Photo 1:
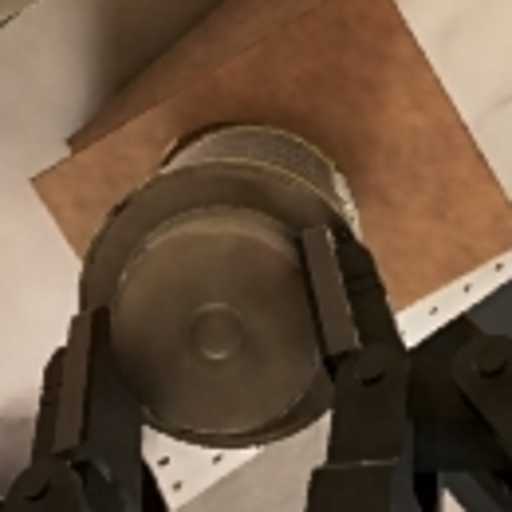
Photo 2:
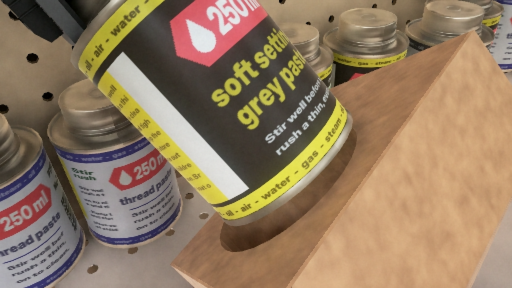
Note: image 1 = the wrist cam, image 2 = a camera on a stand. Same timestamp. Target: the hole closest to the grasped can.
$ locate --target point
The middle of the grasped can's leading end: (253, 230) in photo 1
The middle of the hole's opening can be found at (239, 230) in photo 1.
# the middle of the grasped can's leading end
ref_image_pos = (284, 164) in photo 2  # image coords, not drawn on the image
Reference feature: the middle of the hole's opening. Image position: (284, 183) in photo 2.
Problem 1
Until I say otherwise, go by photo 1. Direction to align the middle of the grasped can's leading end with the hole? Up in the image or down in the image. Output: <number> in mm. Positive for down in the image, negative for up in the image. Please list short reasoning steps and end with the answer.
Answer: Leading end at (253, 230), hole at (239, 230)
Gap along the axis ≈ 5.3 mm
Pushed straight in, it lands at (255, 226)
Its miss has a component of 4.7 px up in the image
Scale that way ≈ 3.12 px/mm
Offset = 4.7 / 3.12 = 1.5 mm
So: 1.5
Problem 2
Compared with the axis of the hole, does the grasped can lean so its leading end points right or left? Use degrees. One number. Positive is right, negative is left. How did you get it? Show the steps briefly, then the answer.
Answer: Leading end at (253, 230)
50 mm back along its center line: (238, 272)
If it were straight, that would be at (236, 274)
The difference has a component of 1.8 px right
At about 3.95 px/mm, that's 1.8 / 3.95 = 0.5 mm
Its tail end leans asin(0.5 / 50) = 1° that way, so its leading end points left
So: -1
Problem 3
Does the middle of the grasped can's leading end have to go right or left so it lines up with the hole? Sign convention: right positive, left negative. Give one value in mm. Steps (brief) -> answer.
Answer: Leading end at (253, 230), hole at (239, 230)
Gap along the axis ≈ 5.3 mm
Pushed straight in, it lands at (255, 226)
Its miss has a component of 15.7 px right
Scale that way ≈ 3.17 px/mm
Offset = 15.7 / 3.17 = 5.0 mm
So: -5.0
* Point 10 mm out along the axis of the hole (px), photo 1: (235, 238)
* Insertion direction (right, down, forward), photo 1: [0.04, -0.13, 0.99]
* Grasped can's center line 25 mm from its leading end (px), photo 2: (244, 118)
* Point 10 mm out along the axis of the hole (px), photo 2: (268, 165)
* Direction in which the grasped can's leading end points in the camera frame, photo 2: [0.65, 0.73, 0.21]
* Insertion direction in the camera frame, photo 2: [0.65, 0.72, 0.22]
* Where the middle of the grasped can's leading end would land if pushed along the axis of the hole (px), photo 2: (293, 174)
